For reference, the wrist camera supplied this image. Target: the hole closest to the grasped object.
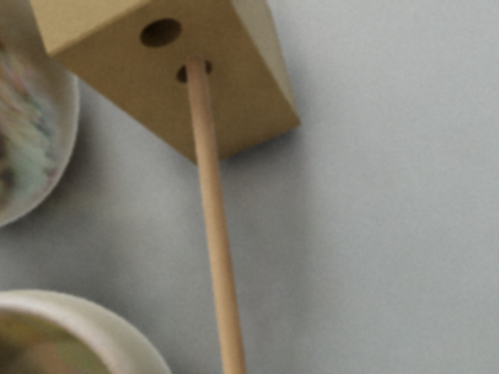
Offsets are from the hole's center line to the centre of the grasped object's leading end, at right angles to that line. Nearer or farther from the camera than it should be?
farther
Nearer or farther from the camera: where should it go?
nearer
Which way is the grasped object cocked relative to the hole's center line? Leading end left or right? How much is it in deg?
9.5° right
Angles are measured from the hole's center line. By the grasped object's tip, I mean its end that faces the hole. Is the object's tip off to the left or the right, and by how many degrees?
The right, 9.5°
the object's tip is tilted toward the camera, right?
no
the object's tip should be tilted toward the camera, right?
yes
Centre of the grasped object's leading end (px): (194, 56)
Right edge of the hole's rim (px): (181, 26)
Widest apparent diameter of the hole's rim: 44 px
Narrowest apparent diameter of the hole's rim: 26 px
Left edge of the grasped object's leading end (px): (184, 57)
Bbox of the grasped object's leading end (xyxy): [184, 50, 203, 61]
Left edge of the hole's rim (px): (140, 40)
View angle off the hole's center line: 61.4°
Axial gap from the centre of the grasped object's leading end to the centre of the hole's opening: 4.1 mm
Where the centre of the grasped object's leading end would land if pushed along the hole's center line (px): (187, 33)
